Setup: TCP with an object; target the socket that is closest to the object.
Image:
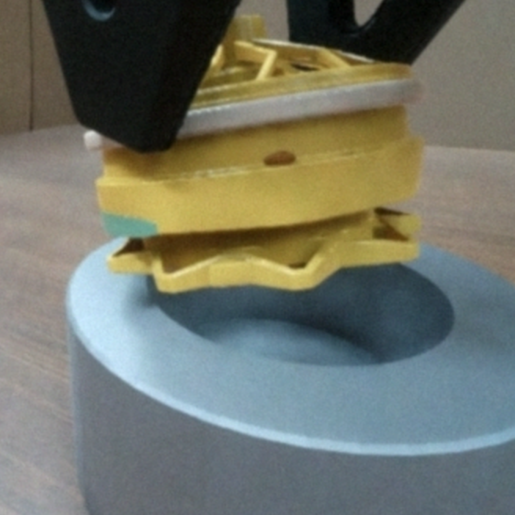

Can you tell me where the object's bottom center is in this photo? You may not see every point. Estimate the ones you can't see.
[254, 246]
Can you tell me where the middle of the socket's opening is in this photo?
[286, 280]
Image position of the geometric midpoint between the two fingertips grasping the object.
[247, 119]
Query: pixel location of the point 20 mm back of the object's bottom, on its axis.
[241, 127]
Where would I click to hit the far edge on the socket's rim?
[286, 234]
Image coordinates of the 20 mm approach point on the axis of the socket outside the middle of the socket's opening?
[296, 175]
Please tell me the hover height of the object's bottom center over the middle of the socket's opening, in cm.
0.9
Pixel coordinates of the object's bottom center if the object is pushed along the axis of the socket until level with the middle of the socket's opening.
[251, 294]
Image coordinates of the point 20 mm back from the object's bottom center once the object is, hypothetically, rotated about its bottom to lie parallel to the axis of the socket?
[263, 127]
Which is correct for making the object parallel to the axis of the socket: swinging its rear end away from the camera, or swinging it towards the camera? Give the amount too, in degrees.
6.8° towards
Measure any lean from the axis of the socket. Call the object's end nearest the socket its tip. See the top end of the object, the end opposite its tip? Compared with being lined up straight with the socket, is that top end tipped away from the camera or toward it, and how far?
Away from the camera, 6.8 degrees.
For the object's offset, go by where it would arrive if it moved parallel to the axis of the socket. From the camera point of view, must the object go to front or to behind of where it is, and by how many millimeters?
To behind, 7 mm
